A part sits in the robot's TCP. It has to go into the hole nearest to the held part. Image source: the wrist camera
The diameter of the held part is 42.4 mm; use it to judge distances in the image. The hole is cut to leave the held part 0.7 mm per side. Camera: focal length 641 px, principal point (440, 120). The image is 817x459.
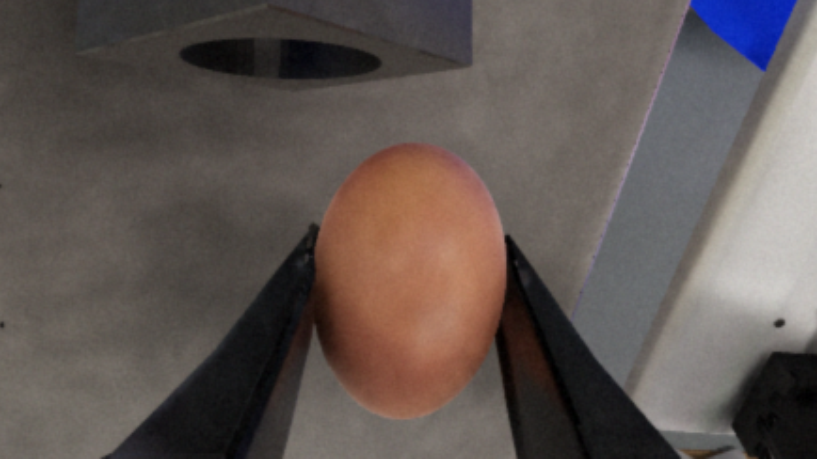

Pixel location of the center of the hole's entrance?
(284, 61)

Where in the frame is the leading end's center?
(419, 142)

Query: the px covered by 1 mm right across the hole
4.6

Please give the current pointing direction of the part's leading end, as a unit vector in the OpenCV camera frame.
[0.08, -1.00, -0.06]

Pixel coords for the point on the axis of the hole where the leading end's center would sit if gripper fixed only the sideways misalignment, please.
(282, 144)

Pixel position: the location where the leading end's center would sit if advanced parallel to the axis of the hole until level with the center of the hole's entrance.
(419, 59)

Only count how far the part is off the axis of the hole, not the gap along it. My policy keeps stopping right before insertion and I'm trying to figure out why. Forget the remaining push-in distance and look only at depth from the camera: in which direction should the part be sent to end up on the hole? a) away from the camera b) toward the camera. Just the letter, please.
a

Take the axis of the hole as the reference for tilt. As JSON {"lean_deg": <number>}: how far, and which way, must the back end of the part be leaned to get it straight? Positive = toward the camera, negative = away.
{"lean_deg": 11}

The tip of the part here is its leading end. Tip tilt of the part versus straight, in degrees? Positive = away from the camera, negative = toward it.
-11°

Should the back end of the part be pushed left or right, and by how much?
Right, 3°

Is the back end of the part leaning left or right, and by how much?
Left, 3°
